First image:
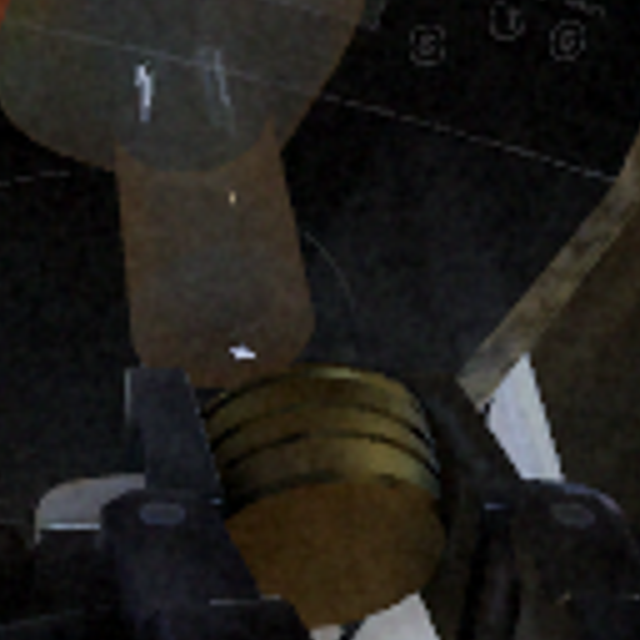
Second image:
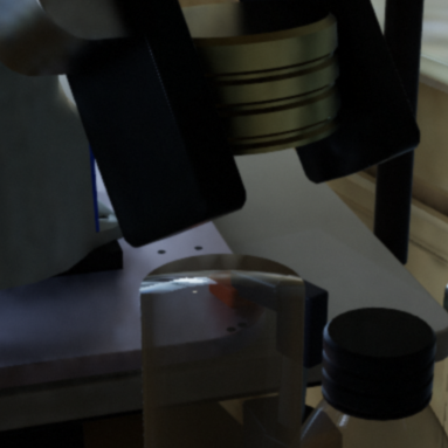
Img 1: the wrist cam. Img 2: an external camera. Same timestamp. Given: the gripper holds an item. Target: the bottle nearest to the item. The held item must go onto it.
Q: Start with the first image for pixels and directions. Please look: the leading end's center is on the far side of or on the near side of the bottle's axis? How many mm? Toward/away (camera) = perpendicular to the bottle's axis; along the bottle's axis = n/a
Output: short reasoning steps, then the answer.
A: The first image: leading end at (304, 450), bottle at (223, 331)
The second image: leading end at (239, 128), bottle at (222, 287)
Let g be the gap along the axis, d the offset away from the first image's camera, and s the offset to the right in the first image
s ≈ 8.0 mm
In the first image it looks 15.7 mm out along the axis: 0.78 g + 0.63 d - 0.02 s = 15.7
In the second image it looks 23.8 mm out along the axis: 0.9 g - 0.25 d + 0.35 s = 23.8
Solving: g = 22.6 mm, d = -2.8 mm
=> near side, 2.8 mm

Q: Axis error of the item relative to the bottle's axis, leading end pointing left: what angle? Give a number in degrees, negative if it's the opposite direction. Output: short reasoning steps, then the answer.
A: Leading end at (304, 450)
10 mm back along its center line: (315, 515)
If it were straight, that would be at (316, 520)
The difference has a component of 0.4 px left
At about 8.4 px/mm, that's 0.4 / 8.4 = 0.0 mm
Its rear end leans asin(0.0 / 10) = 0° that way
=> 0

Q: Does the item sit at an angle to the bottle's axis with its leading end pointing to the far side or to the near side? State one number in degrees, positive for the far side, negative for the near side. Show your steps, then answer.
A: If it were straight, the item would be seen about 57° from end-on
It's seen about 51° from end-on
Its rear end leans 57 - 51 = 6° to the near side, so its leading end points to the far side
=> +6
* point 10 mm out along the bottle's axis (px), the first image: (231, 390)
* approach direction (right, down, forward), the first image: [-0.04, -0.84, 0.54]
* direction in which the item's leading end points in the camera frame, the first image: [-0.01, -0.79, 0.62]
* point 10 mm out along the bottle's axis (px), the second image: (222, 226)
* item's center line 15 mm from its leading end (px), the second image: (230, 29)
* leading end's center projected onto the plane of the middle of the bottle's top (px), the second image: (238, 264)
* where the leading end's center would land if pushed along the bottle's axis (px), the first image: (279, 309)
